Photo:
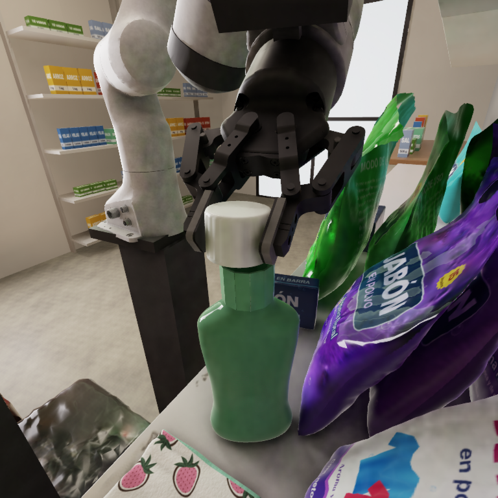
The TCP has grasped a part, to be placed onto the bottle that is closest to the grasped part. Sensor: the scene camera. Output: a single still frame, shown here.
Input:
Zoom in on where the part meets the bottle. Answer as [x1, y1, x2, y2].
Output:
[170, 180, 310, 320]
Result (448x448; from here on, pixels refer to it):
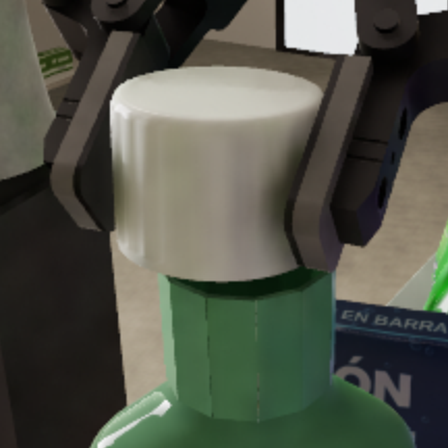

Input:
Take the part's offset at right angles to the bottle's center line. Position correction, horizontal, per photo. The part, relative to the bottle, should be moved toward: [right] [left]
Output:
Right

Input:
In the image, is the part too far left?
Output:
Yes

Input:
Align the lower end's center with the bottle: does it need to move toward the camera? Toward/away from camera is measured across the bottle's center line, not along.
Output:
Yes

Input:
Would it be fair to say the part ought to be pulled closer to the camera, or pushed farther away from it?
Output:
pulled

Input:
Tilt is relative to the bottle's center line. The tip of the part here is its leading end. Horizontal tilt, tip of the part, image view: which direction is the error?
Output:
Left

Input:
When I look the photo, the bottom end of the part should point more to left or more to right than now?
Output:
right

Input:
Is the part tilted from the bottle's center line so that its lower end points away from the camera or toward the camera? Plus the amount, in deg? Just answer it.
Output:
2 degrees toward

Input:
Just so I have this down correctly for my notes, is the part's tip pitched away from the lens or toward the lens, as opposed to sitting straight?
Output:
Toward

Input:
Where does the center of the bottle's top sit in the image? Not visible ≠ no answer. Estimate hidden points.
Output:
[247, 255]

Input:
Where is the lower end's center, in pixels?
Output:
[219, 237]

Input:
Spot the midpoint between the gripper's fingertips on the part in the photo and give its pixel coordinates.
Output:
[198, 206]

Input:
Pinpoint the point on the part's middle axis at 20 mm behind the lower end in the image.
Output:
[219, 147]

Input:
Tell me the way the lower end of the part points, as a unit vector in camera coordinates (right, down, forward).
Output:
[-0.01, 0.92, 0.40]

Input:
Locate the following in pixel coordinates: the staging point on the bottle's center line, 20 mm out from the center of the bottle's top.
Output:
[244, 166]

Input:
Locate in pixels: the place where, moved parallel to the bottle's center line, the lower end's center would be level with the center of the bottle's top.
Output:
[220, 251]

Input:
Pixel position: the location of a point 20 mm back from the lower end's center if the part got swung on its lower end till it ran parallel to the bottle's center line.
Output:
[215, 148]

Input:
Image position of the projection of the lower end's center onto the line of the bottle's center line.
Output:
[247, 241]
